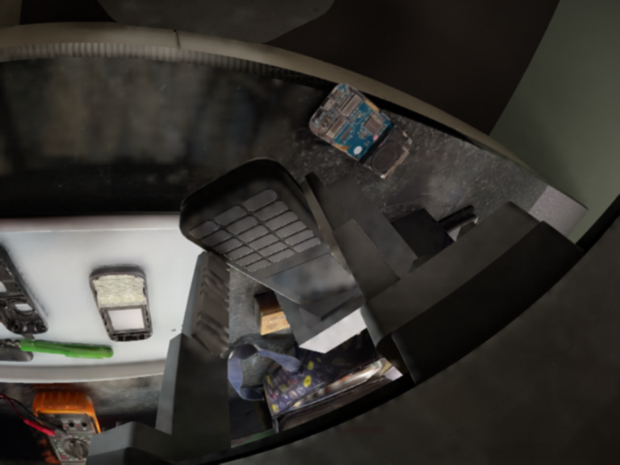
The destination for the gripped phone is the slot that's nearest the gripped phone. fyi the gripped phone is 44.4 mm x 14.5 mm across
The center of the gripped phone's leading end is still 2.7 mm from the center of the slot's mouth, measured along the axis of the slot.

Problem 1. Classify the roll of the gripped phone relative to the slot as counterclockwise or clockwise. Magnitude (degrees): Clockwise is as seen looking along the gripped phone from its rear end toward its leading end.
Clockwise, 16°
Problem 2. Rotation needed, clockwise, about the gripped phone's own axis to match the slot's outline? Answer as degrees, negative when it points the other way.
-16
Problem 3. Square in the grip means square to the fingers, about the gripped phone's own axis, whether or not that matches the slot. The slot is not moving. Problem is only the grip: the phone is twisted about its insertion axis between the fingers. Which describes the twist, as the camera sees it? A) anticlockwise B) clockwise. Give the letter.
B
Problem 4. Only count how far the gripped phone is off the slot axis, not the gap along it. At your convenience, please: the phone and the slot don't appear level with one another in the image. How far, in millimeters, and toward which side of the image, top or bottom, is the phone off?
Toward the top, 7 mm
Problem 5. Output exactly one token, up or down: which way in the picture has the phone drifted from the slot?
up
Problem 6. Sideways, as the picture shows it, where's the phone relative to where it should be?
Too far right
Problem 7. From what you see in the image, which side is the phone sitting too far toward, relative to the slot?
The right
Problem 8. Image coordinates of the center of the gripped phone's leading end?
[334, 285]
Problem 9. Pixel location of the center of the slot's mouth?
[334, 298]
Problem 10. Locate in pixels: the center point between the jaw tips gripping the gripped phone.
[260, 226]
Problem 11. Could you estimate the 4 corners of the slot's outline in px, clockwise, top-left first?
[296, 307], [359, 264], [374, 287], [308, 330]
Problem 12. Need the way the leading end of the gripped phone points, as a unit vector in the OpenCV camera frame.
[0.43, 0.44, 0.79]
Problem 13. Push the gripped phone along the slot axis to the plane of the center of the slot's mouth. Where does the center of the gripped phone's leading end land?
[335, 287]
